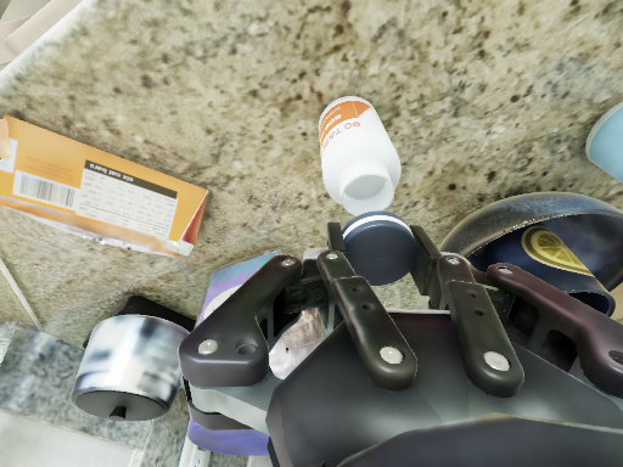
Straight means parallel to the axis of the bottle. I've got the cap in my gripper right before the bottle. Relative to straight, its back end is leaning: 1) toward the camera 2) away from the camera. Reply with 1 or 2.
1
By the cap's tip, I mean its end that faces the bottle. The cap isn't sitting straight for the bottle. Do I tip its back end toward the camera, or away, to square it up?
Away
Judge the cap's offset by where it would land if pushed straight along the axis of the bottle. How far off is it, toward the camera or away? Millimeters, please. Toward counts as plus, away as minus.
-10.2 mm
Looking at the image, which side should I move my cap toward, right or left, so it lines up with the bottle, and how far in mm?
Right, 2.9 mm
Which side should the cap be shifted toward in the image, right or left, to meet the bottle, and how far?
Right, 2.9 mm
